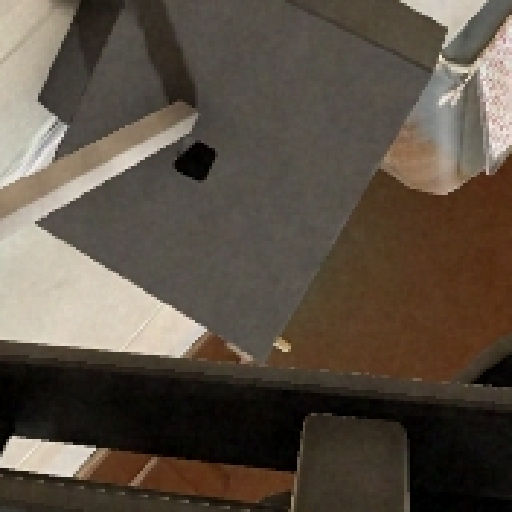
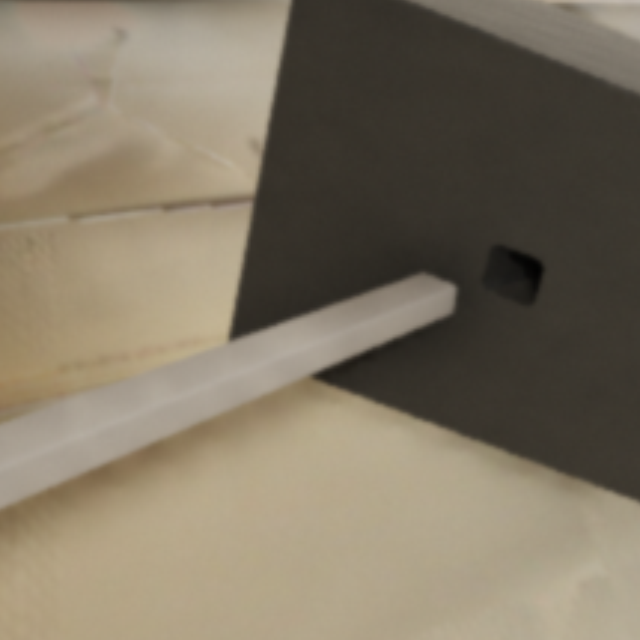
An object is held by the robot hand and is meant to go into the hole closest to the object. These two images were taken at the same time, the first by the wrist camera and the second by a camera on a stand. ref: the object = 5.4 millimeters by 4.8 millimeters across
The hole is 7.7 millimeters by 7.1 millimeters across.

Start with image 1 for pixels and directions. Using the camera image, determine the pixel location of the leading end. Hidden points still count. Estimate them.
(183, 117)

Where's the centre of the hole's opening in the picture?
(194, 159)

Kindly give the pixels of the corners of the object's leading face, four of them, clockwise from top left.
(178, 98), (199, 111), (188, 135), (166, 122)

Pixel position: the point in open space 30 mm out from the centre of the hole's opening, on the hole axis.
(149, 204)

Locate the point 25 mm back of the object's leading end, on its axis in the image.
(132, 143)

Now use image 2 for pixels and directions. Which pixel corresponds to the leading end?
(435, 294)

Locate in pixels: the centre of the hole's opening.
(512, 275)

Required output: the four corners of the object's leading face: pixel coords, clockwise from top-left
(418, 270), (457, 285), (452, 316), (413, 302)

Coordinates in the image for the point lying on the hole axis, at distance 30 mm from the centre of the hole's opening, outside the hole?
(332, 327)

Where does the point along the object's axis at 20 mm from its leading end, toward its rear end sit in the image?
(309, 344)

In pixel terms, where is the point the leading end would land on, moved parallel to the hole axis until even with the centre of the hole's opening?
(451, 289)

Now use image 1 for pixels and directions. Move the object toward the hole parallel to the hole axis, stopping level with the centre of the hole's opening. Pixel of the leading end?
(187, 113)

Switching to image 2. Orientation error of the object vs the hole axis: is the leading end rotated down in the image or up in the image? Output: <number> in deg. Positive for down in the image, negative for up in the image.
-4.4

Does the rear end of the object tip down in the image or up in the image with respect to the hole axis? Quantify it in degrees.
4.4° down

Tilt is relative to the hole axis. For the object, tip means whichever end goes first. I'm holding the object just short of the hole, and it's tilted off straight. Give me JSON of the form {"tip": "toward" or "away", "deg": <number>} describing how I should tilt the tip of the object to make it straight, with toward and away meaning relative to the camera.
{"tip": "away", "deg": 2.6}

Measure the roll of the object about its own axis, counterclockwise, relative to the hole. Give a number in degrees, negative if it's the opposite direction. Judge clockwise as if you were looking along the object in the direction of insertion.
0.1

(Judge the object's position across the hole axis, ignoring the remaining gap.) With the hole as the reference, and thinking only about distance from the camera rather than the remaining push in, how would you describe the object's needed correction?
Closer to the camera

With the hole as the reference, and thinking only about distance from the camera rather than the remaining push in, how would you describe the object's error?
Further from the camera than the target

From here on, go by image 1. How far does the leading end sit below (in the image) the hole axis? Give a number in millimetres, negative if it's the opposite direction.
-9.1

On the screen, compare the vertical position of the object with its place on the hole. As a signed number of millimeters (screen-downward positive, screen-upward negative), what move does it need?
+9.1 mm

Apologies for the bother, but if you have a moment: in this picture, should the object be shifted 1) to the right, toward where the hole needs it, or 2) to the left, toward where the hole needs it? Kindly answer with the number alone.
1
